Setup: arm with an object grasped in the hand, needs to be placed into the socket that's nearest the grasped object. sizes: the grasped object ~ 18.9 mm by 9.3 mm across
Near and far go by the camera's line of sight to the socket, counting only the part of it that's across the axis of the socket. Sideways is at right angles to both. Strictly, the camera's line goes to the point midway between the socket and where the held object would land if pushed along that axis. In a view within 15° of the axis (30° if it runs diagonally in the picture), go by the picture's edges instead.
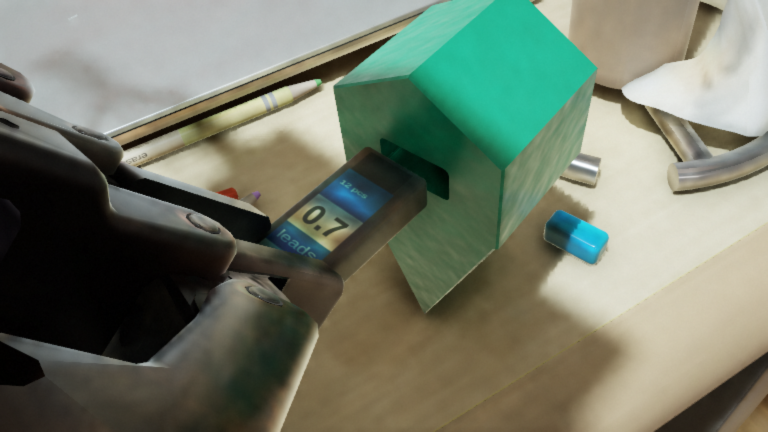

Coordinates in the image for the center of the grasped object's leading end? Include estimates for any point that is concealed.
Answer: x=398, y=174
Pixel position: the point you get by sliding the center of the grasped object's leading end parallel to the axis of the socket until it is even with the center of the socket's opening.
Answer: x=405, y=167
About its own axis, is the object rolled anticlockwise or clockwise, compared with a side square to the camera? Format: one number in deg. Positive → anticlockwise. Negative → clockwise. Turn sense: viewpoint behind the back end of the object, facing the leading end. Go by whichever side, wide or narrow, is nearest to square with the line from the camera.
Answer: 33.7
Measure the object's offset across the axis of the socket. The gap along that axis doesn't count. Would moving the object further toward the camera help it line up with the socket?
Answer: Yes
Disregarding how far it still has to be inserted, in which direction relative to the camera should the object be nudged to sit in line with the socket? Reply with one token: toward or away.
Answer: toward
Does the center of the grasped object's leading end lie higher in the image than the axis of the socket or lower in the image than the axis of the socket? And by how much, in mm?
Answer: higher, 1.7 mm
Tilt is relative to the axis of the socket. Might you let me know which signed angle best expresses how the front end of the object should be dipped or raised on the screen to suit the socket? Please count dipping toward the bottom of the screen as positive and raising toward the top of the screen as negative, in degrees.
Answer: -2.6°
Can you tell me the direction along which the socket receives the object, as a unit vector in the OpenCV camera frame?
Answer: [0.63, -0.63, 0.45]
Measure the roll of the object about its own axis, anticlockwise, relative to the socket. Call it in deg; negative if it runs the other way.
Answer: -0.2
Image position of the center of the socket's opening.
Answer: x=414, y=169
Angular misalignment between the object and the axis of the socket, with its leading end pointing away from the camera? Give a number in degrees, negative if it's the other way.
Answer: -0.9
